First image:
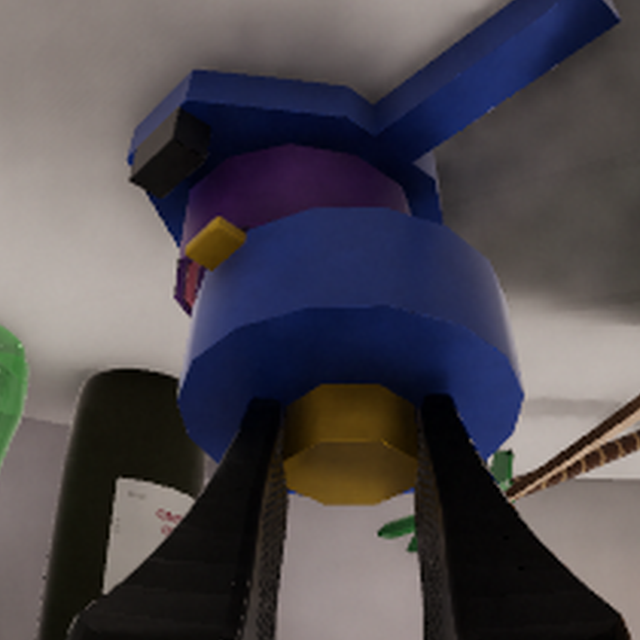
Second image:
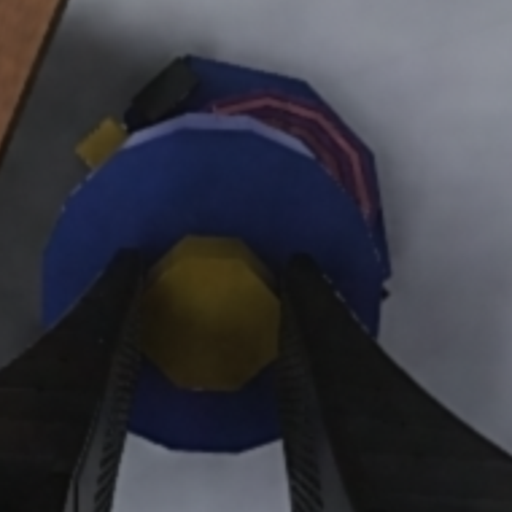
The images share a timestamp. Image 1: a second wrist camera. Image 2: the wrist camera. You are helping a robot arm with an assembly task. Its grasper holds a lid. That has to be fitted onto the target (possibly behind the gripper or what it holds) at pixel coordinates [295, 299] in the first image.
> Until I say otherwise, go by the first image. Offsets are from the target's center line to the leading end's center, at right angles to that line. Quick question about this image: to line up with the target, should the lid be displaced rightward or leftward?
It should be displaced leftward.
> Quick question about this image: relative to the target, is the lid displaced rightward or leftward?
It's displaced rightward.
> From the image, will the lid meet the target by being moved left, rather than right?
Yes
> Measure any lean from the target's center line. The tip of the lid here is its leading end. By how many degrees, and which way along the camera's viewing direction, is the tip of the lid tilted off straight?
9° away from the camera
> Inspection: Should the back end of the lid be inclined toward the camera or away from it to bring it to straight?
The back end should be inclined 9° away from the camera.
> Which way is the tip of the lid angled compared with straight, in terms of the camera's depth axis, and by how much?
Away from the camera, 9°
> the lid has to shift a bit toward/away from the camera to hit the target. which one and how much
away, 12.9 mm
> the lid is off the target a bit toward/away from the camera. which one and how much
toward, 12.9 mm
